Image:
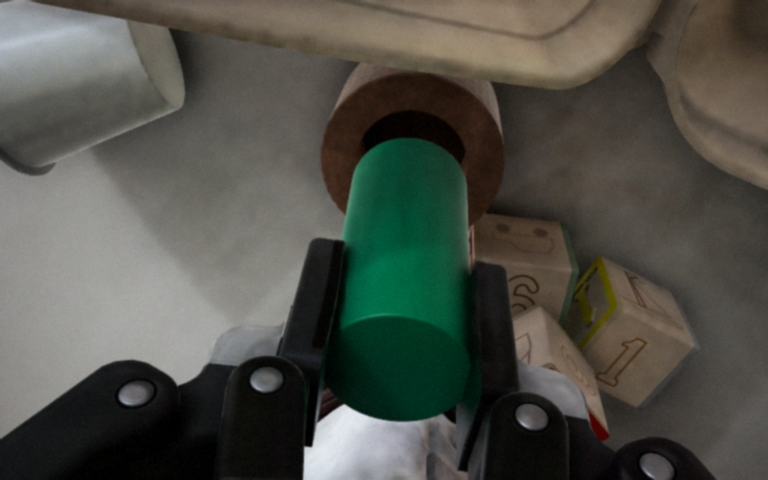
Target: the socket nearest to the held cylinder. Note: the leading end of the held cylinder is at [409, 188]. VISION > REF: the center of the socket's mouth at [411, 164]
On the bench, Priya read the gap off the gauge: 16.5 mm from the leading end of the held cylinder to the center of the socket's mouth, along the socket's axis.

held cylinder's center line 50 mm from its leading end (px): [398, 330]
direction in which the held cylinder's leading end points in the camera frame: [0.07, -0.61, 0.79]
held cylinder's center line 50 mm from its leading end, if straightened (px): [394, 299]
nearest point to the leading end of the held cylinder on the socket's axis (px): [408, 190]
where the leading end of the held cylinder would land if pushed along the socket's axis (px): [412, 161]

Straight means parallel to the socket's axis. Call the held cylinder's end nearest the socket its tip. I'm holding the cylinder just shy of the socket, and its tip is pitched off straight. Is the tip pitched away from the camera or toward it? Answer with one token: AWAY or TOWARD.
TOWARD

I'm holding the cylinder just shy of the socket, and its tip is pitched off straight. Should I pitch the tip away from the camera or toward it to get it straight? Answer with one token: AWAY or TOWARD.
AWAY

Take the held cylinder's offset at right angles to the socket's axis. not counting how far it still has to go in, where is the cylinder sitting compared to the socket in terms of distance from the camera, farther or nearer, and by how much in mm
nearer, 0.8 mm

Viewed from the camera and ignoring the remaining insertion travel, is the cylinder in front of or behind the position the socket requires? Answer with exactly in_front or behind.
in_front

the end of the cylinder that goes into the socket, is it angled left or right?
left

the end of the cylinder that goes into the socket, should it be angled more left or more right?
right
